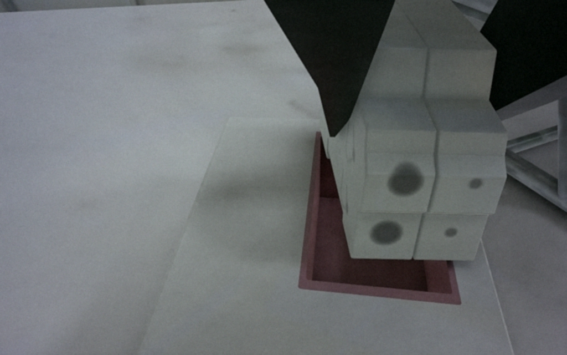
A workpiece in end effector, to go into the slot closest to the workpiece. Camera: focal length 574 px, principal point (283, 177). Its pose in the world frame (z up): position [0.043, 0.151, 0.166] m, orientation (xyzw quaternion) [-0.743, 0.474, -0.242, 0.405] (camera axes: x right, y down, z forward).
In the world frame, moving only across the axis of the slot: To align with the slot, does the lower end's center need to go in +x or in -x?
-x

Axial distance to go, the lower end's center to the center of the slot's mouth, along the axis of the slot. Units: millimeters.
6.4 mm

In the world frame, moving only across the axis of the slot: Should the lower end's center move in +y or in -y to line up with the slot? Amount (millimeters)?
+y, 2.7 mm

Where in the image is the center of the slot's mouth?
(373, 200)

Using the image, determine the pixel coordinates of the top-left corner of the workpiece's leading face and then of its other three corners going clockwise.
(319, 123), (408, 122), (473, 262), (351, 266)

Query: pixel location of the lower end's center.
(385, 182)

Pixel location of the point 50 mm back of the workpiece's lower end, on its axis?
(412, 27)

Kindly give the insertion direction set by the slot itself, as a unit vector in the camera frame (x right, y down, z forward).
[0.02, 0.83, 0.55]

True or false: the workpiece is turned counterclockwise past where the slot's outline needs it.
True

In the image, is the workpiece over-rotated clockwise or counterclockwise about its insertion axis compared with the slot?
counterclockwise

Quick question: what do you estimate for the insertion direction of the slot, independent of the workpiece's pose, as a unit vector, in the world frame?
[0.00, 0.00, -1.00]

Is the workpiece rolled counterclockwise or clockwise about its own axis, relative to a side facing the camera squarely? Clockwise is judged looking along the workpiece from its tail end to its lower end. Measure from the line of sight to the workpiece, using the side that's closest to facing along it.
Counterclockwise

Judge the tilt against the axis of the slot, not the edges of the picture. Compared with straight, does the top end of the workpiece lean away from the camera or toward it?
toward

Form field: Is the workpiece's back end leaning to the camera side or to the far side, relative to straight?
The back end leans 3° to the camera side.

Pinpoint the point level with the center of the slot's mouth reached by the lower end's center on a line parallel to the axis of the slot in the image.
(383, 199)

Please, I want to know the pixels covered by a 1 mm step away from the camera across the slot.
1.9

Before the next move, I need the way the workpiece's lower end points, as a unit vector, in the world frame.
[0.03, 0.08, -1.00]

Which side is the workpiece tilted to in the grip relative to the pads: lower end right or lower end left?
Right

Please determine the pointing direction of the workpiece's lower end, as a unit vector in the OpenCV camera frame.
[-0.03, 0.80, 0.60]
